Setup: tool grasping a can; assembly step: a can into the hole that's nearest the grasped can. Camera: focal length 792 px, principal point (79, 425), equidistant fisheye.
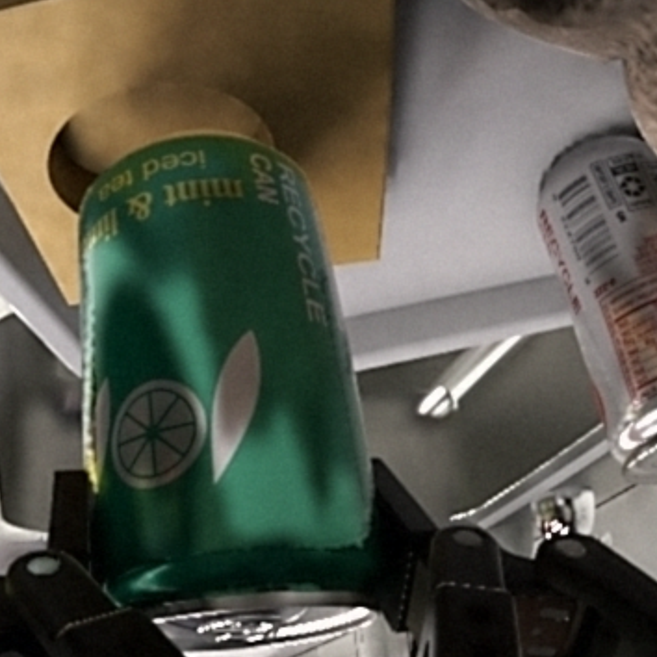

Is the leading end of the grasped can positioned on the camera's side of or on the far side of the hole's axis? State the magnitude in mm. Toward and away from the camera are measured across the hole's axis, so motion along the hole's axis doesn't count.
Camera's side, 4.9 mm
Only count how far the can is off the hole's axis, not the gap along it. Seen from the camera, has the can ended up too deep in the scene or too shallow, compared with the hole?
Too shallow
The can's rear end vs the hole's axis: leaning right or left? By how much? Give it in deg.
0 deg
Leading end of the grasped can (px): (194, 193)
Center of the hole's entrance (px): (161, 166)
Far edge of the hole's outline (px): (171, 233)
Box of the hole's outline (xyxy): [47, 82, 274, 234]
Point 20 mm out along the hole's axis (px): (167, 226)
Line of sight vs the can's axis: 50 deg
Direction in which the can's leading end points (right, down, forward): [-0.03, -0.92, 0.40]
